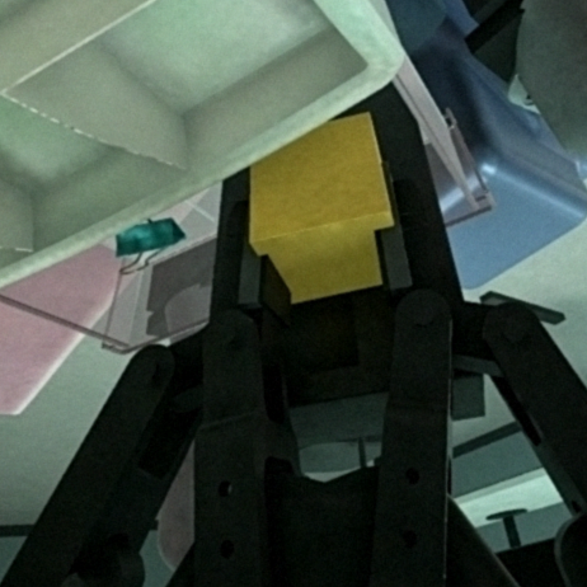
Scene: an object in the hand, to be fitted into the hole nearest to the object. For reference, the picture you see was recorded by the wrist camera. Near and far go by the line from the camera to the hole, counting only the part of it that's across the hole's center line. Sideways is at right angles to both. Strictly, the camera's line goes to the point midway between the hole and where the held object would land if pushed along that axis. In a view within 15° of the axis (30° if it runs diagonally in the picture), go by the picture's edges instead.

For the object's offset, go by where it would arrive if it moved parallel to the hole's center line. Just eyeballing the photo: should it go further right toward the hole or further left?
It should go further left.
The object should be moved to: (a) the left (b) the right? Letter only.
a
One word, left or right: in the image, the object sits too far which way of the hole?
right
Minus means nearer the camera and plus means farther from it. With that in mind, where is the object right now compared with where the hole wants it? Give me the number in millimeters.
+11.3 mm
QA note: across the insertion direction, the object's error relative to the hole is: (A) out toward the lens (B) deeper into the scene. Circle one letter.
B
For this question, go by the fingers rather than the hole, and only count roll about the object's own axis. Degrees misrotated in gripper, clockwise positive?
-5.9°
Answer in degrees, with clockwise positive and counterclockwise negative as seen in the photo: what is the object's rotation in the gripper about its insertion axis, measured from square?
-5.9°
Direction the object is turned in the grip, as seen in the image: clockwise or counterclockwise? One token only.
counterclockwise
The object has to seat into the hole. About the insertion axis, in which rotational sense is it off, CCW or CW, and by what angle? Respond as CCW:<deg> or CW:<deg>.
CCW:1.7
